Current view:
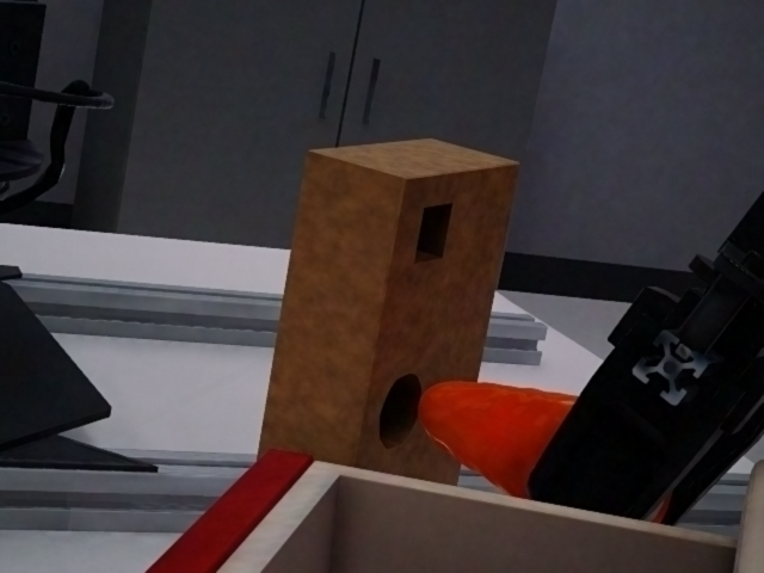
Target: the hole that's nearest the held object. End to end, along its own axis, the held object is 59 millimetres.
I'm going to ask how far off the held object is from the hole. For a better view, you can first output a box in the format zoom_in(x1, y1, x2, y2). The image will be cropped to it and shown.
zoom_in(330, 230, 610, 510)
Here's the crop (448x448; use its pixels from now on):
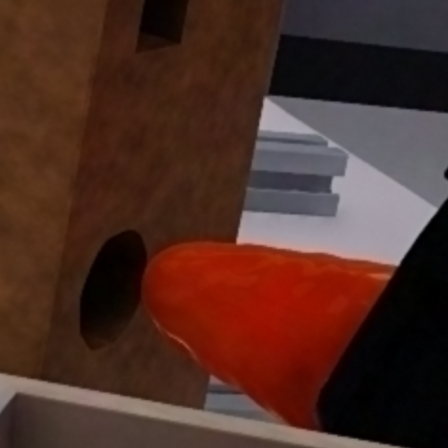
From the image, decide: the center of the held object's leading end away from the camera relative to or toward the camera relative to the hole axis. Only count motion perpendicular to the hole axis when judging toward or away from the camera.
Toward
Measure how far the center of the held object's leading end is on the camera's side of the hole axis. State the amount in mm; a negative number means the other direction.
8
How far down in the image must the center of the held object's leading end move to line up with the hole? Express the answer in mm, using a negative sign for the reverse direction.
4
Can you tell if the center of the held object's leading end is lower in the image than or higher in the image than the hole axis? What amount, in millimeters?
4 mm higher
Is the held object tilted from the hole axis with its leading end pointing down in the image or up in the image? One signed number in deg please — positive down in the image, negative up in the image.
-1
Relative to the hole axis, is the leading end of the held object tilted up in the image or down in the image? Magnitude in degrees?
1° up
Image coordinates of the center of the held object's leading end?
(147,274)
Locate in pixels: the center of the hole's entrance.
(113,288)
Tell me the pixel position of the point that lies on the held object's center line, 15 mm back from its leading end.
(237,308)
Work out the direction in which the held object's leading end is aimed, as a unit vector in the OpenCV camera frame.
[-0.84, -0.29, 0.46]
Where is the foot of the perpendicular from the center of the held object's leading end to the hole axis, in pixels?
(160,305)
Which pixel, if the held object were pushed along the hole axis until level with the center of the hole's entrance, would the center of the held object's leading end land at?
(100,257)
